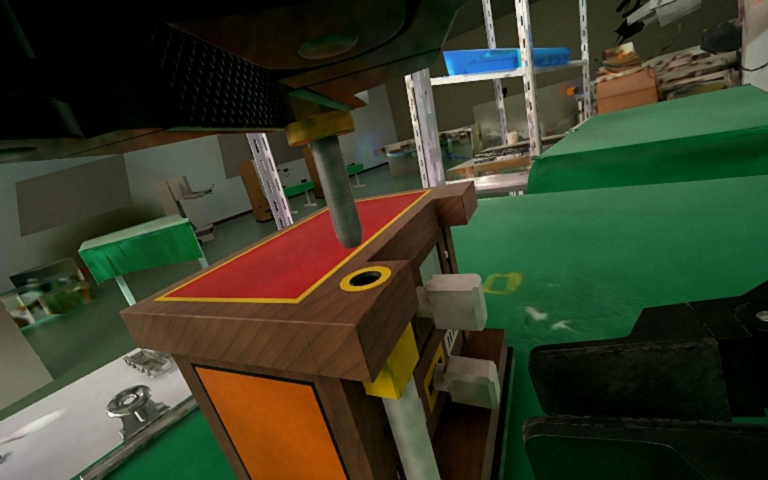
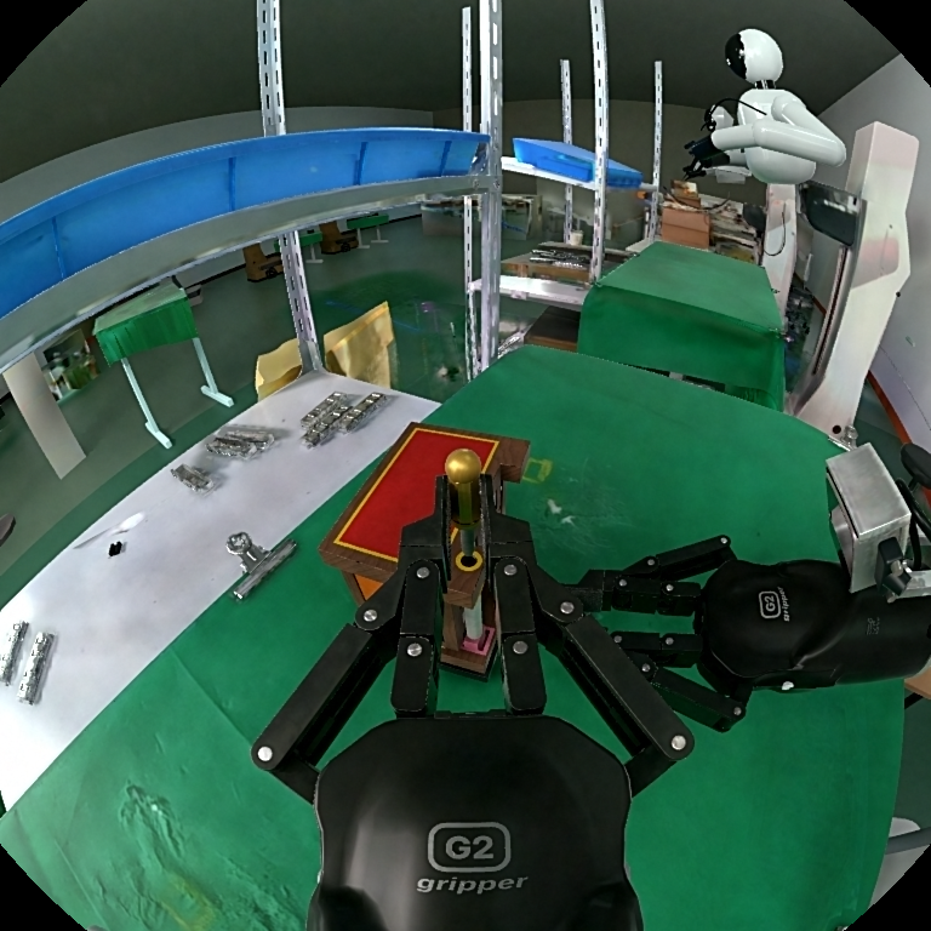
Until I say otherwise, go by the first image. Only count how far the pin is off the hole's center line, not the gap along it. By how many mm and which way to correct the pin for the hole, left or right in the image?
0.7 mm right

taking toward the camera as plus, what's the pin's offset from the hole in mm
+3.2 mm

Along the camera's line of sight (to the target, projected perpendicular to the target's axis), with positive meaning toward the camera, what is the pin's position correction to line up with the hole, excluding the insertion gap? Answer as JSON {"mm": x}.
{"mm": -3.2}
